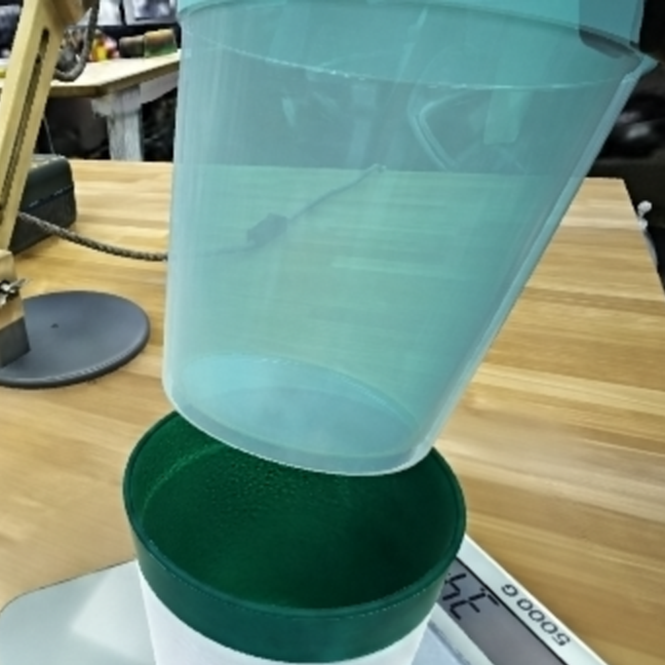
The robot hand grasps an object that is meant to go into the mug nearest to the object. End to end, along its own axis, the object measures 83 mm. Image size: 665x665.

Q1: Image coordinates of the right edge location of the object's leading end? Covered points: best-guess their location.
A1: (425, 440)
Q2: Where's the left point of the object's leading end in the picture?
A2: (165, 379)
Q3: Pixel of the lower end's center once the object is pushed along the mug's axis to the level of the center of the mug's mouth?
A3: (284, 475)
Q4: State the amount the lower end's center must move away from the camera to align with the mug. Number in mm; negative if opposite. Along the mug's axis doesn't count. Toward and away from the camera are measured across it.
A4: -0.1
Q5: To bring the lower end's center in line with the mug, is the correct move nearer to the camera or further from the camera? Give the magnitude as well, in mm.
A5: 0.1 mm nearer
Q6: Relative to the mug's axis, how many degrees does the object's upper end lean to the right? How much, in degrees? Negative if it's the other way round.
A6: +10
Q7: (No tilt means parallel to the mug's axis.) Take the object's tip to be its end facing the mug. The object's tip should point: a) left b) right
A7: b
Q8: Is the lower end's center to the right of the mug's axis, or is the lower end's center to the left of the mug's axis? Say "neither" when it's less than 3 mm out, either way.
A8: neither
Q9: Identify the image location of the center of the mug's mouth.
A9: (283, 475)
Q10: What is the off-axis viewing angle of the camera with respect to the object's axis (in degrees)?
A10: 68
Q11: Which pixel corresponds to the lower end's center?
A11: (289, 408)
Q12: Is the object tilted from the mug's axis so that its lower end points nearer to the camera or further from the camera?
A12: Nearer
